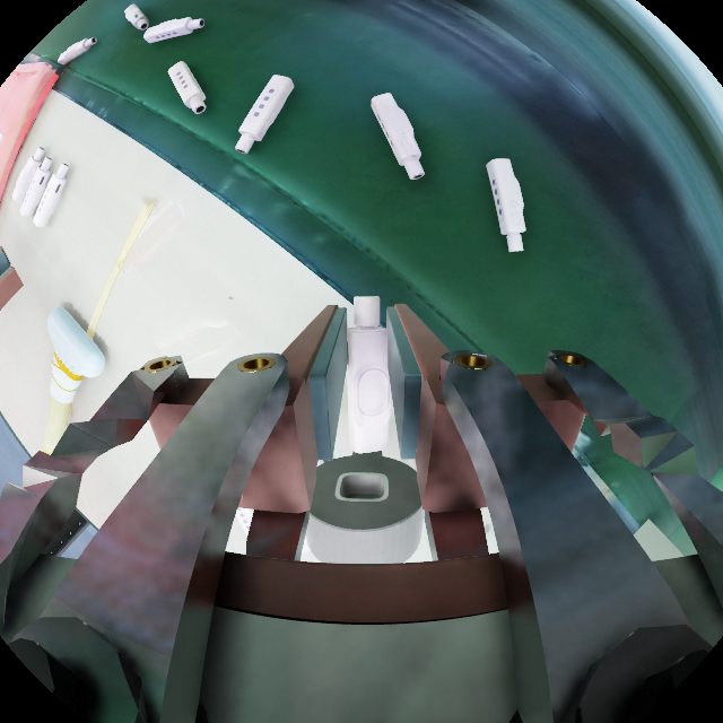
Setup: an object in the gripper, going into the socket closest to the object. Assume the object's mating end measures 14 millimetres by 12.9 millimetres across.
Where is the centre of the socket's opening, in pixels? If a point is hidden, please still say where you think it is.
(362, 486)

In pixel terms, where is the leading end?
(368, 445)

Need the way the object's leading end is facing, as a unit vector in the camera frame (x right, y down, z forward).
[0.02, 0.97, 0.25]

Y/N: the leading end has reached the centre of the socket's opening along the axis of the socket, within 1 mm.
No

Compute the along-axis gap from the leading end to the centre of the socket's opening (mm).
13.5 mm

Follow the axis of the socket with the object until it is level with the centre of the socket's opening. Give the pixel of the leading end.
(368, 473)

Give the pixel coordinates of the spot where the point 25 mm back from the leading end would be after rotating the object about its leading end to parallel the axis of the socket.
(367, 385)

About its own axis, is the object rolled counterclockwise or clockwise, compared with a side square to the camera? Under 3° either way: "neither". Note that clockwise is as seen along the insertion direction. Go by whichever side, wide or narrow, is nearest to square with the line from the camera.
Counterclockwise

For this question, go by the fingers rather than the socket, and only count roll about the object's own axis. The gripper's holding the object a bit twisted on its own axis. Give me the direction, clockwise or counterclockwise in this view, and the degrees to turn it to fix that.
Clockwise, 15°

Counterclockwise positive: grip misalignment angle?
+15°

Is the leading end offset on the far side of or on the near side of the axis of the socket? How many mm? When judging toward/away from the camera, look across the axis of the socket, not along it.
Far side, 8.9 mm

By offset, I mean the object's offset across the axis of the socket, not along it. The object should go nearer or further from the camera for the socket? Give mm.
Nearer, 8.9 mm.

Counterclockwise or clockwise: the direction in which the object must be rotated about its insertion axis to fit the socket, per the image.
clockwise

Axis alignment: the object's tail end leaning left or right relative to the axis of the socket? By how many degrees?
0°
